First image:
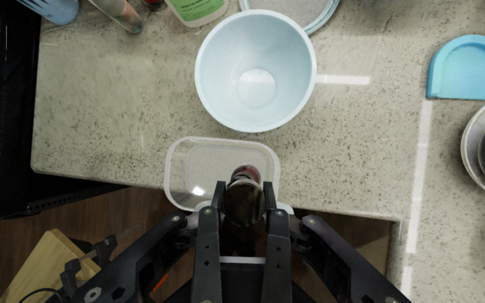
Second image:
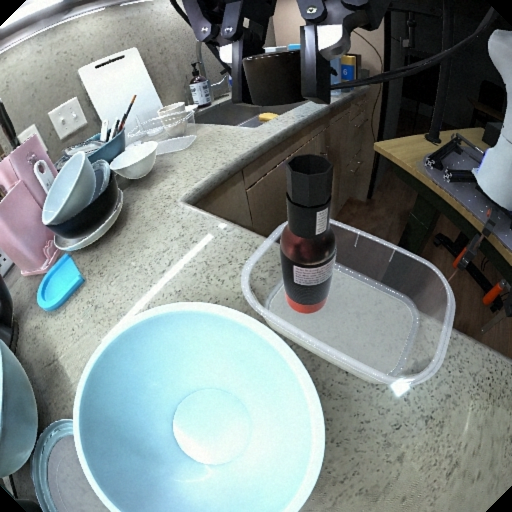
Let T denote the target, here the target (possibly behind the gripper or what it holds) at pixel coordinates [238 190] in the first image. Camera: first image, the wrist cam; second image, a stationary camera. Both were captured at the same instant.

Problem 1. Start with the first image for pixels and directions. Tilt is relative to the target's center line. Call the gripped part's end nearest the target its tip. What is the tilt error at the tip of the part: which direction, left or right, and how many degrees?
Left, 5°
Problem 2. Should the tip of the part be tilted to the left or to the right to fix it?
The tip should be tilted to the right.
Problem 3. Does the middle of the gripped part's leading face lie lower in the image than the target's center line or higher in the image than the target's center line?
higher
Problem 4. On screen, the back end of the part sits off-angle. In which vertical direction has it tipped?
Up
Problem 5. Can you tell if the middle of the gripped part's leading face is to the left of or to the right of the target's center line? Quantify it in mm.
11.8 mm right
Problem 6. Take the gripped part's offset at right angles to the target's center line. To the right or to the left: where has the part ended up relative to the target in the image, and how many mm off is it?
To the right, 11.8 mm
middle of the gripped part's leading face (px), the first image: [245, 197]
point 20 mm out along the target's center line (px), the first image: [235, 195]
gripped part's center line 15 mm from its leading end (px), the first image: [244, 201]
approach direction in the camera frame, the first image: [0.12, -0.01, 0.99]
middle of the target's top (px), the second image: [309, 163]
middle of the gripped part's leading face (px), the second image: [284, 97]
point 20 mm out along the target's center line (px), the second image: [308, 133]
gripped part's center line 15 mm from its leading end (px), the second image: [279, 71]
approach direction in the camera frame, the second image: [0.13, 0.63, 0.76]
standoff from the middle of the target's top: 40.9 mm
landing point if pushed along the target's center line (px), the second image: [289, 162]
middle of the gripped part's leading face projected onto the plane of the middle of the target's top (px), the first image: [249, 188]
